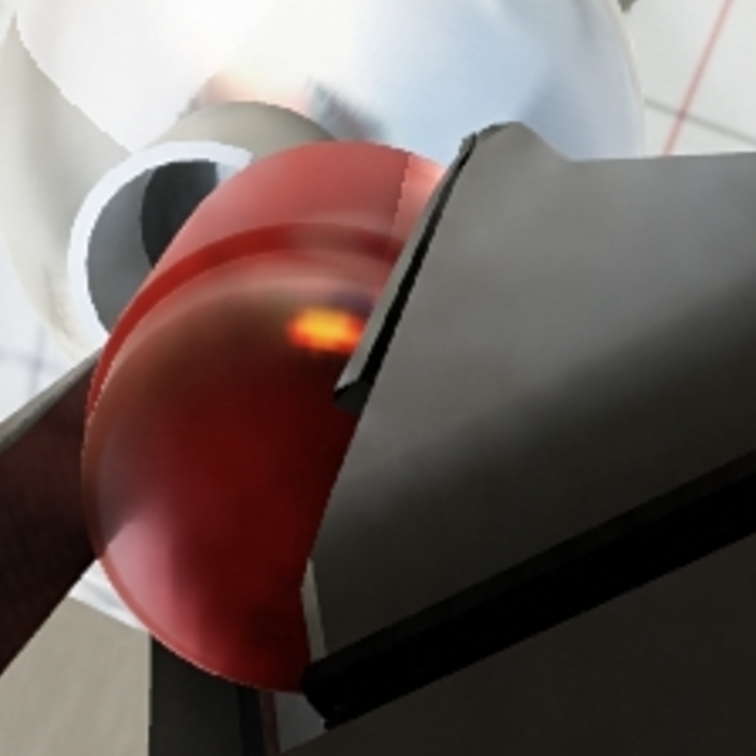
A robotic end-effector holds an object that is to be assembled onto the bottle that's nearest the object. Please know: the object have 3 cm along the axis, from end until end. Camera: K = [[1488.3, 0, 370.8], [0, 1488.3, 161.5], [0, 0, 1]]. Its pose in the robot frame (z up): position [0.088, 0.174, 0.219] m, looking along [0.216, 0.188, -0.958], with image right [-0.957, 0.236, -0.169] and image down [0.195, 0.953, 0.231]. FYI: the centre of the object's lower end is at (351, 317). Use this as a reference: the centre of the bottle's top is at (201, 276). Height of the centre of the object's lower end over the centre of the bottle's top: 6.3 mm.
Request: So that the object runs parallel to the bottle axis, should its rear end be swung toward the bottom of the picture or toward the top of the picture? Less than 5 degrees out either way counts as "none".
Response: none

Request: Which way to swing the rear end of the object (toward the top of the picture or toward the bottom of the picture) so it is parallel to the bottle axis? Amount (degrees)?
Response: Up, 1 degree

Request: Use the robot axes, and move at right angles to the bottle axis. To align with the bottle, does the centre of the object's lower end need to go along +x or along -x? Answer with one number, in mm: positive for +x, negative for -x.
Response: +12.8

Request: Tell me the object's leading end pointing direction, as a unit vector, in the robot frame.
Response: [0.08, -0.04, -1.00]

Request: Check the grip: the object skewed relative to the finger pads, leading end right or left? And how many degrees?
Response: 0 degrees

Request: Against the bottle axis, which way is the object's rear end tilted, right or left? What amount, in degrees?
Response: Right, 5 degrees

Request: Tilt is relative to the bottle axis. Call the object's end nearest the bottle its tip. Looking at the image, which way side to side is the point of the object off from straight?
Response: Left

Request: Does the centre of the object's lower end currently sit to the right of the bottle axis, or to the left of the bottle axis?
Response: Right

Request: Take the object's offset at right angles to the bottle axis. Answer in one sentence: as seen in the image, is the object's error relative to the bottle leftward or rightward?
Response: Its error is rightward.
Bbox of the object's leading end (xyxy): [167, 135, 540, 488]
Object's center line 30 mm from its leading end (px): (297, 511)
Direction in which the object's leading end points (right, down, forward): [0.09, -0.26, 0.96]
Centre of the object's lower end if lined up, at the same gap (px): (178, 301)
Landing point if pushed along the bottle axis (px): (365, 291)
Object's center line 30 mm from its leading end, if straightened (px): (252, 498)
